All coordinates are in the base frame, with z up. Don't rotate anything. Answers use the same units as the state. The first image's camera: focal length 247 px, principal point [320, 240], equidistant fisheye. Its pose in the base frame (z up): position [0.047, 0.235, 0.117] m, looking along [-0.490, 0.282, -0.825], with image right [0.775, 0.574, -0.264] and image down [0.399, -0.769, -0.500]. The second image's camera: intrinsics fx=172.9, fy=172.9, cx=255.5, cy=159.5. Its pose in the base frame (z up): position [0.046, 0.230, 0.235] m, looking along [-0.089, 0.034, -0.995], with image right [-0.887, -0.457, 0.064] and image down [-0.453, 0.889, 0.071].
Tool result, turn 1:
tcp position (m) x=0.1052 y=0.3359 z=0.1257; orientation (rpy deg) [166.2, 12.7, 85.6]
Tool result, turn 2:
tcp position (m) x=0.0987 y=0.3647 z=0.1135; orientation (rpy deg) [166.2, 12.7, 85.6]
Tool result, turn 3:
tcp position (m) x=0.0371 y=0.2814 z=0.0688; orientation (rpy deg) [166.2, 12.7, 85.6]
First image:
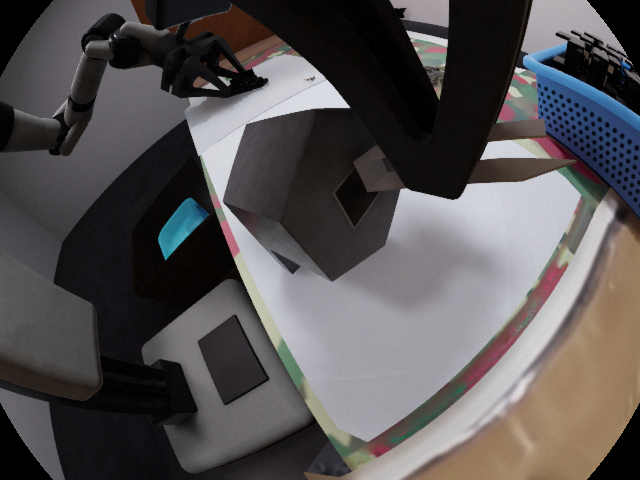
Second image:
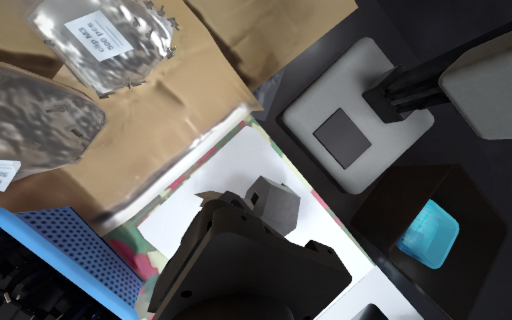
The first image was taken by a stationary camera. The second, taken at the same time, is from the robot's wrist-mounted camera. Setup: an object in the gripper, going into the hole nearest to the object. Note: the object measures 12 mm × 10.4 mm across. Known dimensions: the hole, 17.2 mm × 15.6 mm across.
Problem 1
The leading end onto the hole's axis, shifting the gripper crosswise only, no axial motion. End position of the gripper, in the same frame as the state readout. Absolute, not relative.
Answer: x=0.0383 y=0.2750 z=0.0643

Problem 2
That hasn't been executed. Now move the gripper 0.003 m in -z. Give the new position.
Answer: x=0.0371 y=0.2814 z=0.0658

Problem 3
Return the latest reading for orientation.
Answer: [166.2, 12.7, 85.6]

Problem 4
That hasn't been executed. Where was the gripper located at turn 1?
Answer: x=0.1052 y=0.3359 z=0.1257
